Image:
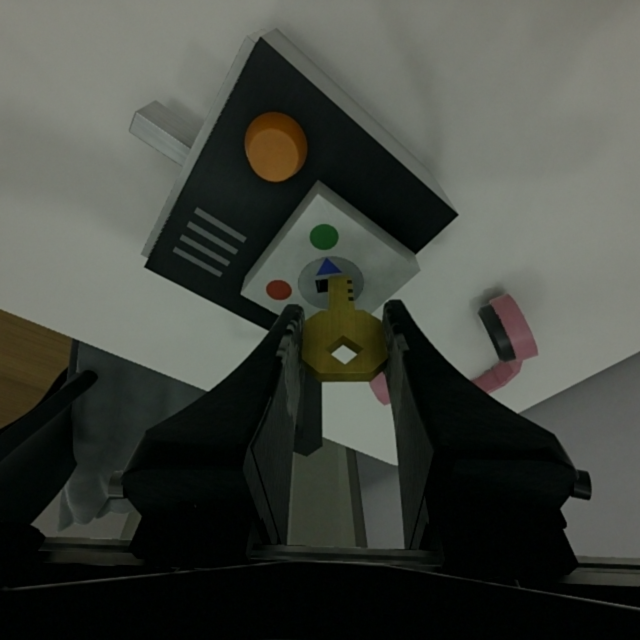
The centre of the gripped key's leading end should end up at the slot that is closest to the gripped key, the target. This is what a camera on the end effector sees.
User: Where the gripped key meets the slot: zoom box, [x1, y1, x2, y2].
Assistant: [270, 230, 380, 340]
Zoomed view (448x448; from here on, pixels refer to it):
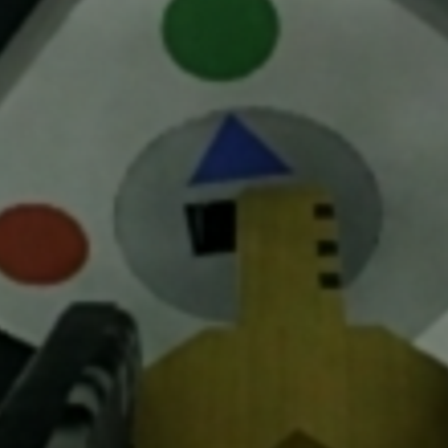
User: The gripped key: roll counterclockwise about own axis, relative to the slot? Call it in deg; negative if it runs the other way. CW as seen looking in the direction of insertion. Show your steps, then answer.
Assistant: Across its leading end, its midline runs from (240, 192) to (326, 191)
Matched to the slot, that would run from (240, 197) to (326, 186)
So it's rolled about 7° clockwise
Answer: -7
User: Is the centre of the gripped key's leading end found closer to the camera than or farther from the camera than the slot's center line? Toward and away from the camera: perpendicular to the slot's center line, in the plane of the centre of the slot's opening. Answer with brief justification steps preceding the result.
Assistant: Leading end at (283, 192), slot at (247, 224)
Gap along the axis ≈ 5.4 mm
Pushed straight in, it lands at (281, 162)
Its miss has a component of 59.1 px closer to the camera
Scale that way ≈ 7.52 px/mm
Offset = 59.1 / 7.52 = 7.9 mm
Answer: Closer
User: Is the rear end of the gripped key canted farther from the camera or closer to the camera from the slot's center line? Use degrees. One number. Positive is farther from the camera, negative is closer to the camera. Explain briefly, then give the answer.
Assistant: If it were straight, the gripped key would be seen about 35° from end-on
It's seen about 36° from end-on
Its rear end leans 36 - 35 = 1° farther from the camera, so its leading end points closer to the camera
Answer: 1
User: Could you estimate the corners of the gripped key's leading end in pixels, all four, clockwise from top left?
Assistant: (240, 181), (326, 179), (325, 202), (240, 204)
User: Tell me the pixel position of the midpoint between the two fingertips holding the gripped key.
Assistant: (299, 405)
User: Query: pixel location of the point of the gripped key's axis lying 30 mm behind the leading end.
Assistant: (294, 388)
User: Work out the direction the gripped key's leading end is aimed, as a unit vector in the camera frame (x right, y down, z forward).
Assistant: [0.01, -0.68, 0.74]
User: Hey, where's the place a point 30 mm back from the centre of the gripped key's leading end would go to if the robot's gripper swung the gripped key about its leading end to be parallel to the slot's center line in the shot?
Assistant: (296, 386)
